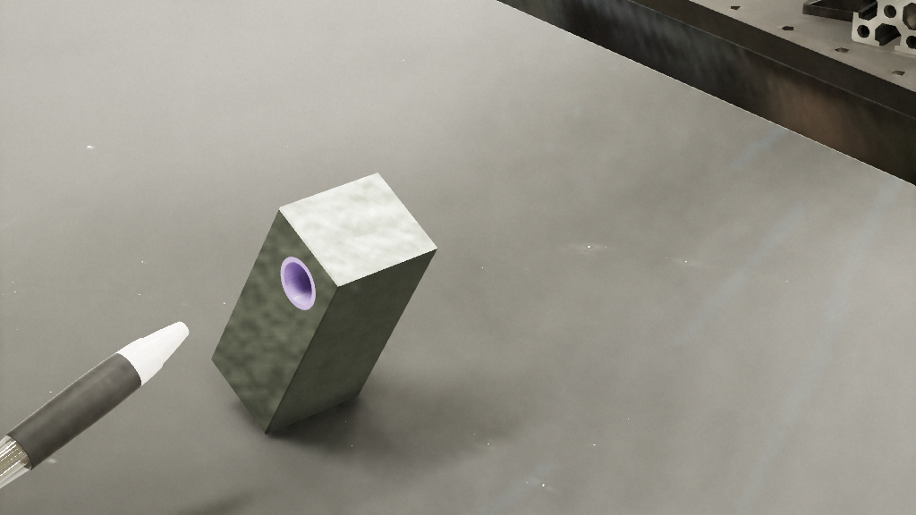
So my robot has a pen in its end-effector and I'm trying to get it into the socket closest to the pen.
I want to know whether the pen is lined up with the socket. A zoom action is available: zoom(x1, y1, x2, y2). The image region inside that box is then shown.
zoom(10, 90, 400, 480)
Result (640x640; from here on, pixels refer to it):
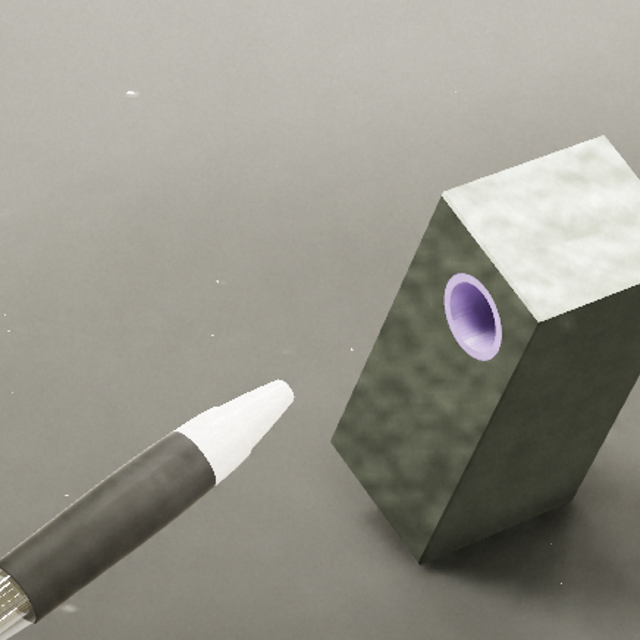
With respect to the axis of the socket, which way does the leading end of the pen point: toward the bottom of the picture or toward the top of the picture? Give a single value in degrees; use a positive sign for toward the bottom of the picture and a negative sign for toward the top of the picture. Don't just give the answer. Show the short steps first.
Leading end at (286, 389)
50 mm back along its center line: (30, 582)
If it were straight, that would be at (6, 496)
The difference has a component of 89.5 px toward the bottom of the picture
At about 6.86 px/mm, that's 89.5 / 6.86 = 13.0 mm
Its tail end leans asin(13.0 / 50) = 15° that way, so its leading end points toward the top of the picture
=> -15
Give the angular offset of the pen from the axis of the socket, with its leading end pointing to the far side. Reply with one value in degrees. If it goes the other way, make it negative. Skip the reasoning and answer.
-9
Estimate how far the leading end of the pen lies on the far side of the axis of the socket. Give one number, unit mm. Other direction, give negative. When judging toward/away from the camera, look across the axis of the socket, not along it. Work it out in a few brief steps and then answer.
Leading end at (286, 389), socket at (472, 317)
Gap along the axis ≈ 33.3 mm
Pushed straight in, it lands at (456, 324)
Its miss has a component of 17.4 px to the far side
Scale that way ≈ 3.49 px/mm
Offset = 17.4 / 3.49 = 5.0 mm
=> 5.0
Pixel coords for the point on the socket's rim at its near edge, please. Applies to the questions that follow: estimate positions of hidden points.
(491, 309)
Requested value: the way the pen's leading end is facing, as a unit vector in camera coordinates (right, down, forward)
[0.70, -0.55, 0.46]
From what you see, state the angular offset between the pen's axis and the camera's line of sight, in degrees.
69
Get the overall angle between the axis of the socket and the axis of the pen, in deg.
17
